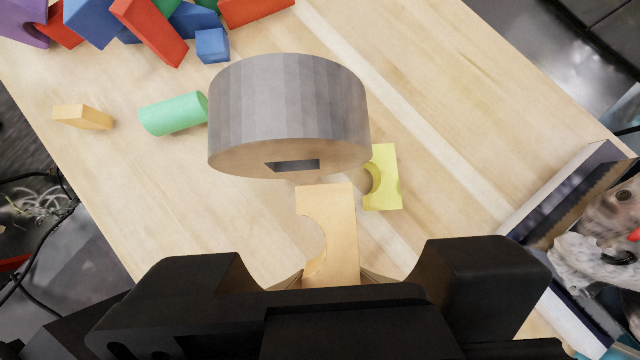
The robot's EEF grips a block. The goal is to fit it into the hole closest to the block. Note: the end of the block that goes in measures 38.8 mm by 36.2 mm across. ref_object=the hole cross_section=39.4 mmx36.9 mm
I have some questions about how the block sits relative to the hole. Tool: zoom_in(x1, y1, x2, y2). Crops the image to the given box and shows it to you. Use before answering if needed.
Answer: zoom_in(260, 110, 500, 350)
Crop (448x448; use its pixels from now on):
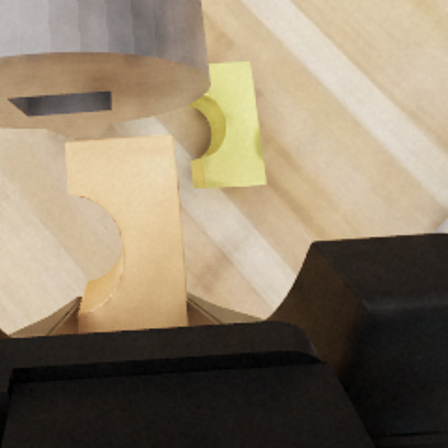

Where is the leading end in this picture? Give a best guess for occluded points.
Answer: [119, 139]

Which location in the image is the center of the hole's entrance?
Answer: [64, 105]

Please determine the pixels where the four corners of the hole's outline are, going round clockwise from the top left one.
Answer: [5, 98], [111, 90], [111, 110], [27, 116]

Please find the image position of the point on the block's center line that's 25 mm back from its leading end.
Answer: [123, 203]

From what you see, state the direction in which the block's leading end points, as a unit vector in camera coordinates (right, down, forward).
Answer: [-0.07, -1.00, 0.07]

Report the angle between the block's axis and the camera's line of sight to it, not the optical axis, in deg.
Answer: 87

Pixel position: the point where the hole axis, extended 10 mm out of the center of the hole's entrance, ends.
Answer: [66, 128]

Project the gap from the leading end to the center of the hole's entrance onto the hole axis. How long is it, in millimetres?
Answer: 17 mm

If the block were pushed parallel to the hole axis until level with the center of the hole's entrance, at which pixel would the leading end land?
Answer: [116, 97]

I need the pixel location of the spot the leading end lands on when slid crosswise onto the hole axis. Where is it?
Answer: [67, 145]

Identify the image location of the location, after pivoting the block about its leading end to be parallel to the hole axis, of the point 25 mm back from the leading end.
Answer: [124, 203]

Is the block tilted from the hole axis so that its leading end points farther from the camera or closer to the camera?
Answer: closer

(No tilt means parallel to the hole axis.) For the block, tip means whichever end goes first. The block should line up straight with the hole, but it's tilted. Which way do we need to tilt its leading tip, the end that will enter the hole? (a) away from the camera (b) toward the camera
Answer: a

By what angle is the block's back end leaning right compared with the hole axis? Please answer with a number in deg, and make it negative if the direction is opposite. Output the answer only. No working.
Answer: 0

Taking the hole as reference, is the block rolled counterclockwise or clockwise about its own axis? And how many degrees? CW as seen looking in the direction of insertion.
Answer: 1° counterclockwise

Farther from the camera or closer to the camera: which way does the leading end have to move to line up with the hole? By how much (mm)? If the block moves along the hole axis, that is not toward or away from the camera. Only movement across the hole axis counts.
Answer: Hard to tell from this view: probably between 2 mm farther and 17 mm farther. A closer look or another angle would help.
